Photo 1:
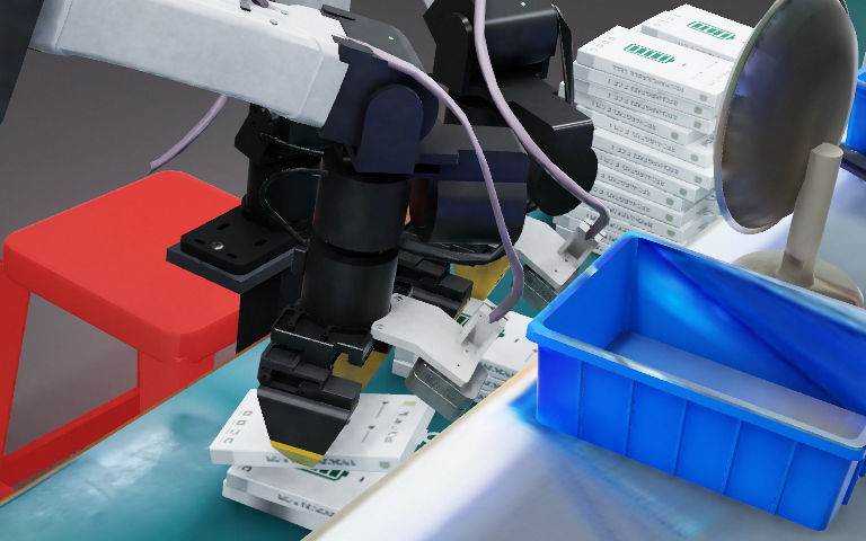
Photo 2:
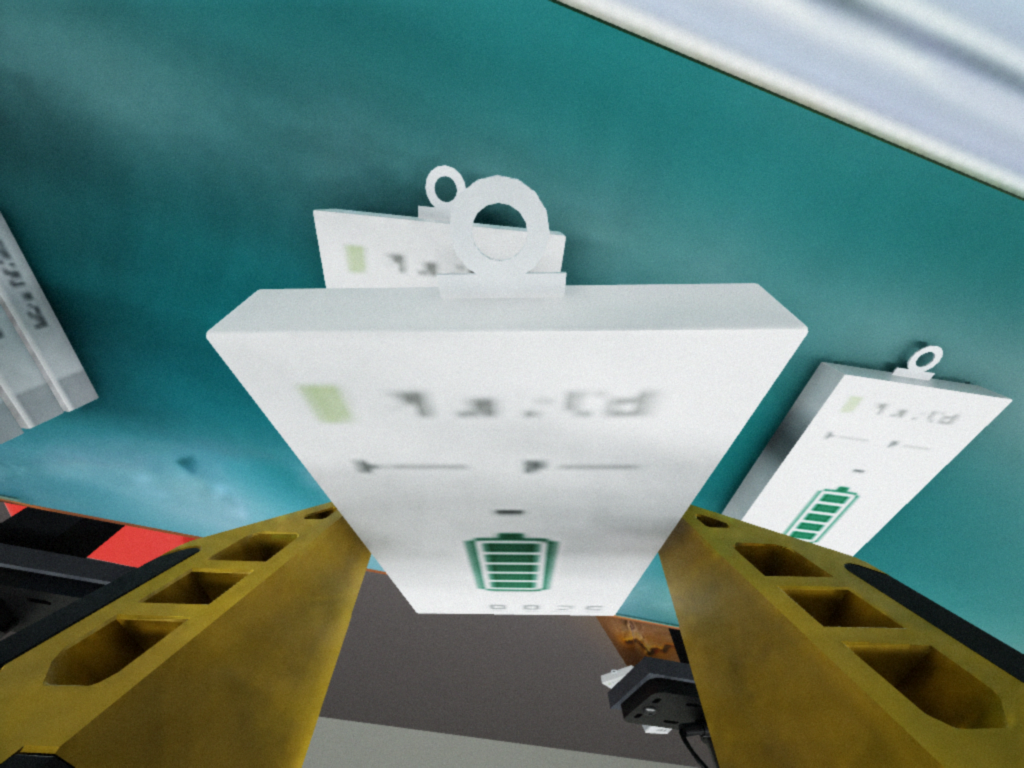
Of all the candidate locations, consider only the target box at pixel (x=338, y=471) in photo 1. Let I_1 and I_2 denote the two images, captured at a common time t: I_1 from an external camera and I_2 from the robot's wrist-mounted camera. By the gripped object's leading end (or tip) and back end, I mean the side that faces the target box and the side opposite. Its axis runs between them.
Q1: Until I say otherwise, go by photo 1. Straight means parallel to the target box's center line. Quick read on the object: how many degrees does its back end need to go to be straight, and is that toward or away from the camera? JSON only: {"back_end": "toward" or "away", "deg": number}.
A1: {"back_end": "toward", "deg": 4}

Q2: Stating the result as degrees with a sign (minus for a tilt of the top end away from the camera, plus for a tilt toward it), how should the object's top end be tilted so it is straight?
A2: +4°

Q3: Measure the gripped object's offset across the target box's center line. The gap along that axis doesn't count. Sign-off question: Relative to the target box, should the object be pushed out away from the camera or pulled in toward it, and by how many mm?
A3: Out away from the camera, 27 mm

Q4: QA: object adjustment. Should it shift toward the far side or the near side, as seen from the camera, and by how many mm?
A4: Far side, 27 mm

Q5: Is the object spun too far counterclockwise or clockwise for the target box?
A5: Counterclockwise

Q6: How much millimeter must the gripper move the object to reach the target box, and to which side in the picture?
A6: 11 mm to the right

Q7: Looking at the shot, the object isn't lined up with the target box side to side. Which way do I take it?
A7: Right

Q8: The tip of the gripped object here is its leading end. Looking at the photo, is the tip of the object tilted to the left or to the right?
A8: To the right.

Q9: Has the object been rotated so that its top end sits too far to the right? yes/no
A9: no
